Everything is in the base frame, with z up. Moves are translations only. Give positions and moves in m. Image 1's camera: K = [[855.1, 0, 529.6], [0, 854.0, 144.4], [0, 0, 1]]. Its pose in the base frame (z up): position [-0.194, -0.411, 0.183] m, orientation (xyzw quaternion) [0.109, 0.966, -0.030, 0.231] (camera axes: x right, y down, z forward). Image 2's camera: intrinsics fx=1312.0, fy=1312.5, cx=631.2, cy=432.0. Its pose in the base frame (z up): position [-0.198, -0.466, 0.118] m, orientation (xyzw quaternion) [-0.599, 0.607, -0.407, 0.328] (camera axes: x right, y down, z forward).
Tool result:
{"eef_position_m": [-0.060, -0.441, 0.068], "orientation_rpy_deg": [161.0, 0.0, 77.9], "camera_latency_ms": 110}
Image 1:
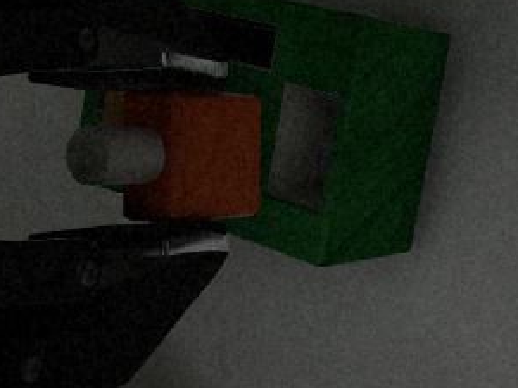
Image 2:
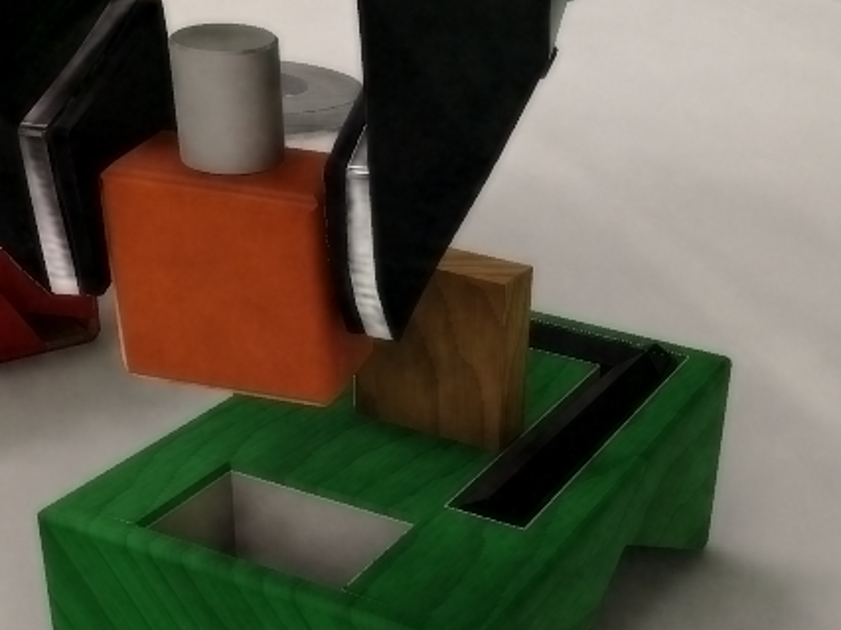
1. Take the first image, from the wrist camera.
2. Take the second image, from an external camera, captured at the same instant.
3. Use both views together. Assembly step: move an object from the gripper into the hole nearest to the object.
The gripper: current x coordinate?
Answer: -0.060 m

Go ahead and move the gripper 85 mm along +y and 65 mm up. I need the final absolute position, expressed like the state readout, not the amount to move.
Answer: [-0.060, -0.356, 0.133]

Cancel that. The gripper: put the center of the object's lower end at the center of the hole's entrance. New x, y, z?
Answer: [-0.059, -0.443, 0.048]
